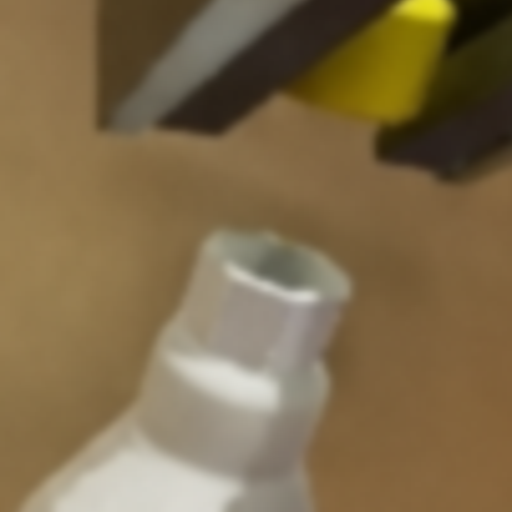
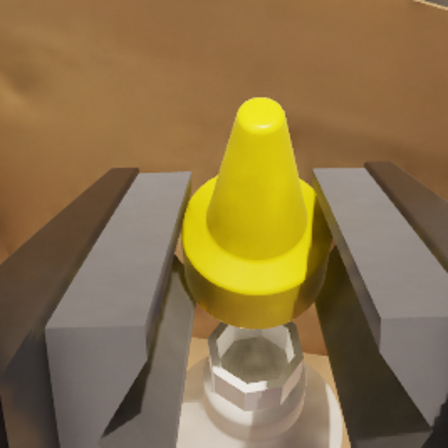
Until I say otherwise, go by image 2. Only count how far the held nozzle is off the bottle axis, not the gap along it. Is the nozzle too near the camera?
No

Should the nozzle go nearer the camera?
Yes
